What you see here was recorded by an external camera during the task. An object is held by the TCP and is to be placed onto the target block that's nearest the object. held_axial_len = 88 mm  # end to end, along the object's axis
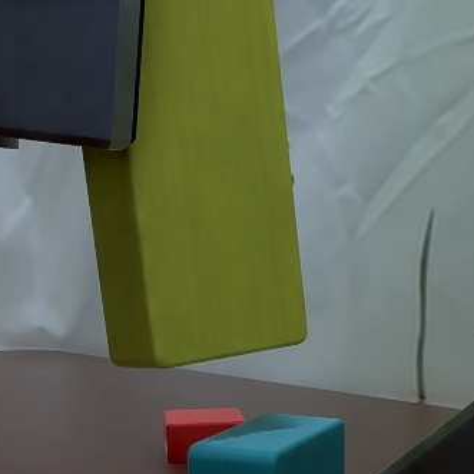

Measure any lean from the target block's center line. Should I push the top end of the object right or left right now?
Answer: Right

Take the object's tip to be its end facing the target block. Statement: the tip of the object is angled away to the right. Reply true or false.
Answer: true

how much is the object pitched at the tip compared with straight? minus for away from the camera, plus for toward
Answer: +2°

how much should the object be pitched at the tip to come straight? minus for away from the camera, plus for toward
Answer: -2°

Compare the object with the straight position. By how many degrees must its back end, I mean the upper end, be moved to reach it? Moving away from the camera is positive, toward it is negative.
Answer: -2°

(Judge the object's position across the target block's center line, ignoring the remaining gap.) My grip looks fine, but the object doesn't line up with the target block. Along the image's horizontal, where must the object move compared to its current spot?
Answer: To the right of it.

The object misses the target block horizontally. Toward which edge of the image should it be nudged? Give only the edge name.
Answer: right

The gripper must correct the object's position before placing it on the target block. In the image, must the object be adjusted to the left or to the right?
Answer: To the right
